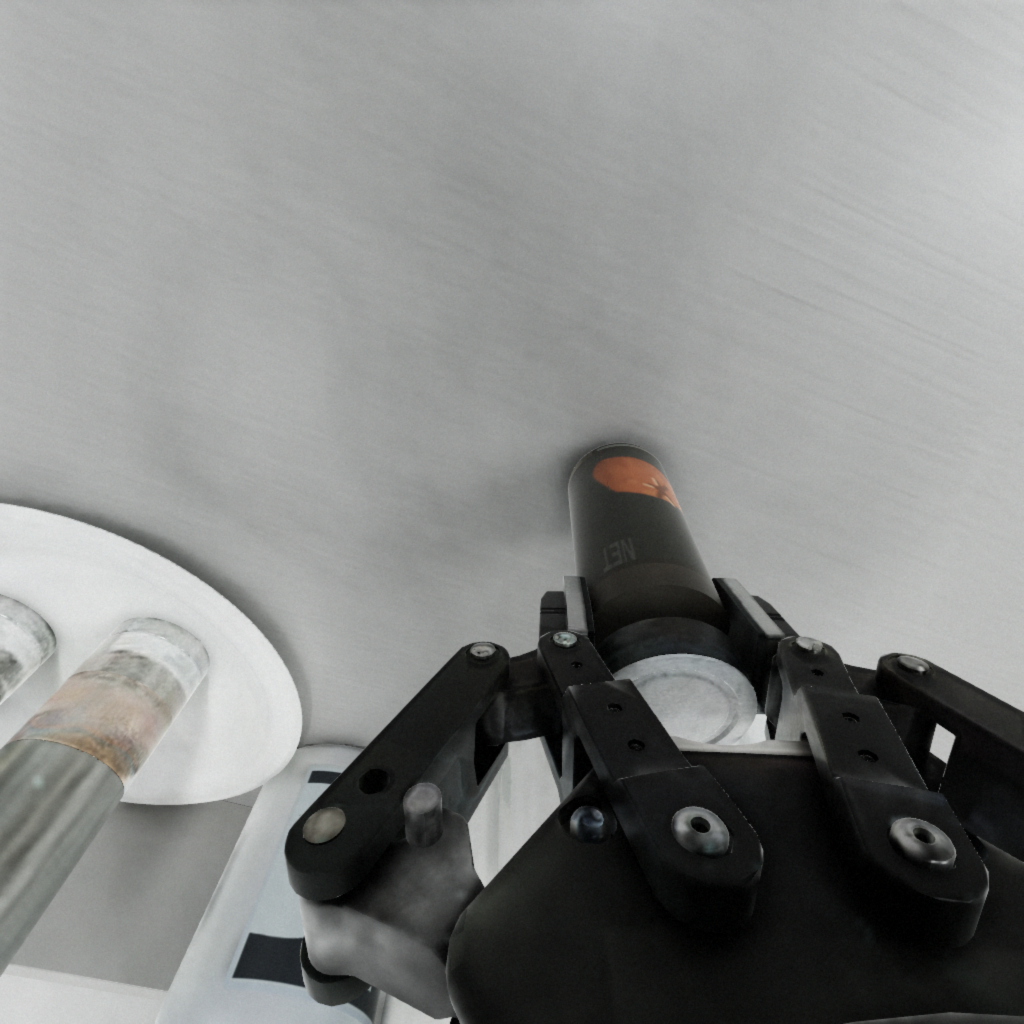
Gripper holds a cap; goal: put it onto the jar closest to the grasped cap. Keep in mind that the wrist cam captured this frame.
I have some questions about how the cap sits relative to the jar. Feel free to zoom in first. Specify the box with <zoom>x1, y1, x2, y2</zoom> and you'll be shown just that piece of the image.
<zoom>580, 500, 840, 760</zoom>
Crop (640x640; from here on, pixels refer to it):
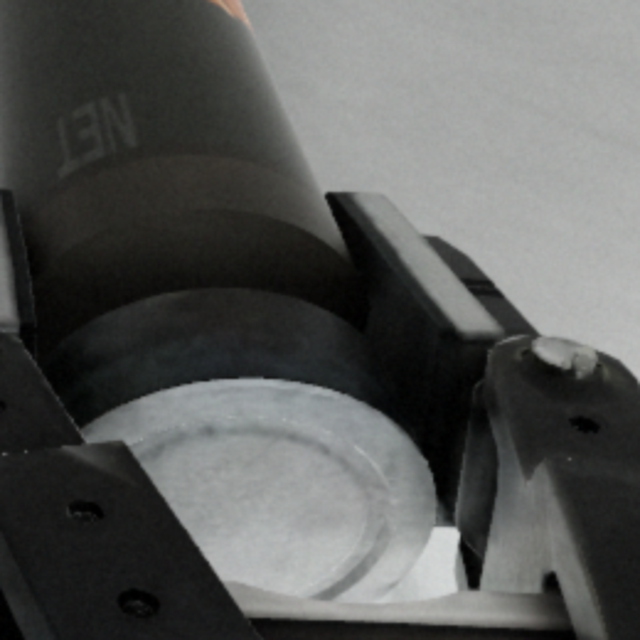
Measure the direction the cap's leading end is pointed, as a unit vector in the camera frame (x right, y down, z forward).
[0.04, -0.52, 0.85]
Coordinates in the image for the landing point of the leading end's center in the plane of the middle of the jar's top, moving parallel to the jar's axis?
x=186, y=369
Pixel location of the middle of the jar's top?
x=185, y=347
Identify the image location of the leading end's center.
x=200, y=428
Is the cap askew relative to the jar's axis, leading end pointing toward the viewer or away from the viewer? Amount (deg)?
0°
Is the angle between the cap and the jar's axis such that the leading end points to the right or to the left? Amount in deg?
0°
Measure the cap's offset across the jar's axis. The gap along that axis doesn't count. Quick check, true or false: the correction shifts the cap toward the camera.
True
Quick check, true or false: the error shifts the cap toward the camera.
False
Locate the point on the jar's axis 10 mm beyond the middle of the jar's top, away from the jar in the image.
x=203, y=417
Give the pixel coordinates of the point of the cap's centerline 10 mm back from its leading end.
x=220, y=505
